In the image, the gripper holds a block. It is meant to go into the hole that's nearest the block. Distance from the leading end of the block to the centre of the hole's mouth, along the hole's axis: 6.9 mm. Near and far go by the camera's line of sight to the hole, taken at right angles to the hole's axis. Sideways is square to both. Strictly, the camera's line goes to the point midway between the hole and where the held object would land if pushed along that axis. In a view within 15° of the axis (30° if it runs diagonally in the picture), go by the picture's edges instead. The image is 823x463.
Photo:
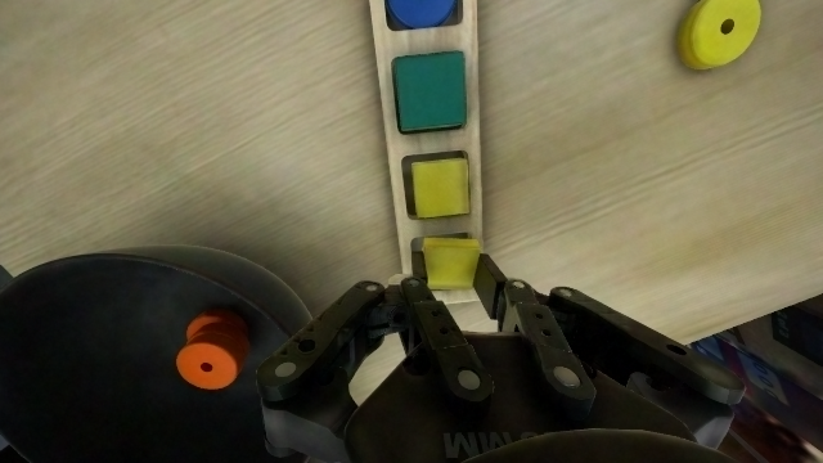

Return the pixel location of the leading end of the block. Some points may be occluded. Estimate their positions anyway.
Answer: (447, 258)

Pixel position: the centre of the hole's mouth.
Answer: (442, 263)

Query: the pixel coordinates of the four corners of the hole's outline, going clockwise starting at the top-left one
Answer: (409, 238), (471, 231), (473, 286), (415, 292)

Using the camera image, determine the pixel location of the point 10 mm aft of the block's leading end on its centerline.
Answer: (449, 269)

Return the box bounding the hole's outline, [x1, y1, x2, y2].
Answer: [409, 231, 473, 292]

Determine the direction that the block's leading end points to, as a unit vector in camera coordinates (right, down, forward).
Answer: [-0.02, -0.53, 0.85]

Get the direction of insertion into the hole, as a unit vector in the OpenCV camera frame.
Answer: [-0.04, -0.29, 0.96]

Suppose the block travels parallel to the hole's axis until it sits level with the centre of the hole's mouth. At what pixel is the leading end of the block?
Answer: (445, 254)

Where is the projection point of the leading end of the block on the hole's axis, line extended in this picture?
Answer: (444, 267)

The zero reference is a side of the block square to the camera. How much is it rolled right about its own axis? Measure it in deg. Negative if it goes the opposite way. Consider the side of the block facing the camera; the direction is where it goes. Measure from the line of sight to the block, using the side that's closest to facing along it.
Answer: 17

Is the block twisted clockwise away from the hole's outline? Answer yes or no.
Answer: Yes

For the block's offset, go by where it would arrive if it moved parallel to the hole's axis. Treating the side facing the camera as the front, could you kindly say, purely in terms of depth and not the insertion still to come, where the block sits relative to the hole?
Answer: In front of it

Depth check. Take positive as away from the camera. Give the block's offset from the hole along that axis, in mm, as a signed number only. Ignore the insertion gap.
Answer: -5

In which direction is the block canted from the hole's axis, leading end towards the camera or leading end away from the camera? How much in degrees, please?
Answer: towards, 13°

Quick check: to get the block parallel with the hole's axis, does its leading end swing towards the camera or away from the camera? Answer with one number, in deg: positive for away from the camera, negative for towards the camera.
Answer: 13

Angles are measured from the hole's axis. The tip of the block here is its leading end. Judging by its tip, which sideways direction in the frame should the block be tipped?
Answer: Left

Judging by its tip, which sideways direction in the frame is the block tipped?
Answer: Right
